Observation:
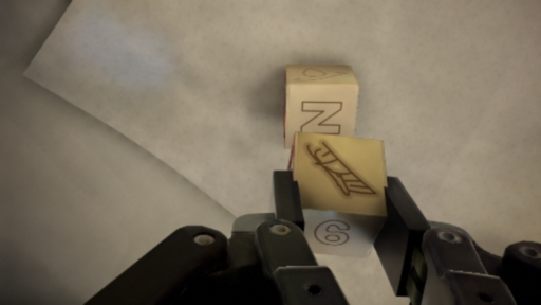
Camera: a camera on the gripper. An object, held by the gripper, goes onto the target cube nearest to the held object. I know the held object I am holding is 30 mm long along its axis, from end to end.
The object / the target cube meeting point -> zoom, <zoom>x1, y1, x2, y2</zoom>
<zoom>230, 0, 480, 250</zoom>
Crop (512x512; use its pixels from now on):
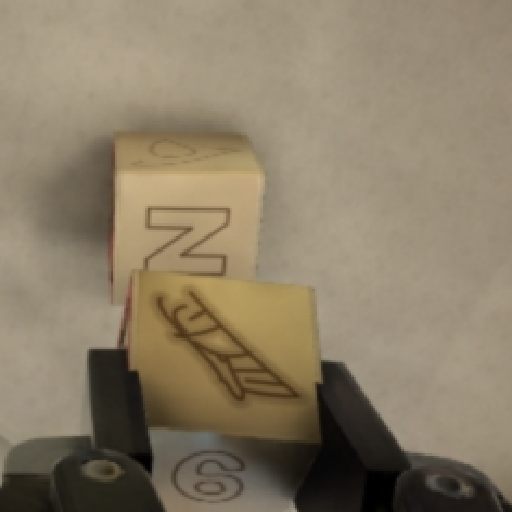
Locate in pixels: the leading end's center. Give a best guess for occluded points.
[206, 328]
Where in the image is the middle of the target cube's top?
[186, 241]
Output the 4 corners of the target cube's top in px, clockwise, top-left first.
[115, 169], [266, 172], [253, 309], [110, 307]
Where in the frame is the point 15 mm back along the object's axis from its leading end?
[207, 402]
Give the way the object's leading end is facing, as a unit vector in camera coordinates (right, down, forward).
[0.06, -0.80, 0.60]
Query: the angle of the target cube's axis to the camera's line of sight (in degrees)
22
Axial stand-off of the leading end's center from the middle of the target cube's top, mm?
35.2 mm
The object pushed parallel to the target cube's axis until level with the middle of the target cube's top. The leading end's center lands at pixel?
[189, 252]
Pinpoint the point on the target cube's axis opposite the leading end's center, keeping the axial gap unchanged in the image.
[203, 317]
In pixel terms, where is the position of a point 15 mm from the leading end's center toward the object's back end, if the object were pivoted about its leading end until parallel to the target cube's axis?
[216, 370]
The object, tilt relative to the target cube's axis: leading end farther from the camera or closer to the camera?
Closer
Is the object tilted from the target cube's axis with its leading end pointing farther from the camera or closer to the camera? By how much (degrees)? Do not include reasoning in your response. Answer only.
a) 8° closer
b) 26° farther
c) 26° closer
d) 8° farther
c
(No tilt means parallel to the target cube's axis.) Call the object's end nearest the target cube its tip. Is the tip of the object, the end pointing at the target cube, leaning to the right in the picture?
Yes
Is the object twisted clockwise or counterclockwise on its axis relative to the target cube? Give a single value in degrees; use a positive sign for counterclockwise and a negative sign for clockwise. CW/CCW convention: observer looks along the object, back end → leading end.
-5
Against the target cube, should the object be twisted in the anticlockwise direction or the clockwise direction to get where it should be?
anticlockwise
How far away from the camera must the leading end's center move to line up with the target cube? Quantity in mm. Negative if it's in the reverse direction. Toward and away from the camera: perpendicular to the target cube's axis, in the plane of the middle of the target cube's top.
-2.4
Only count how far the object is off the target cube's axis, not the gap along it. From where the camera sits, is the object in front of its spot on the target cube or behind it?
behind
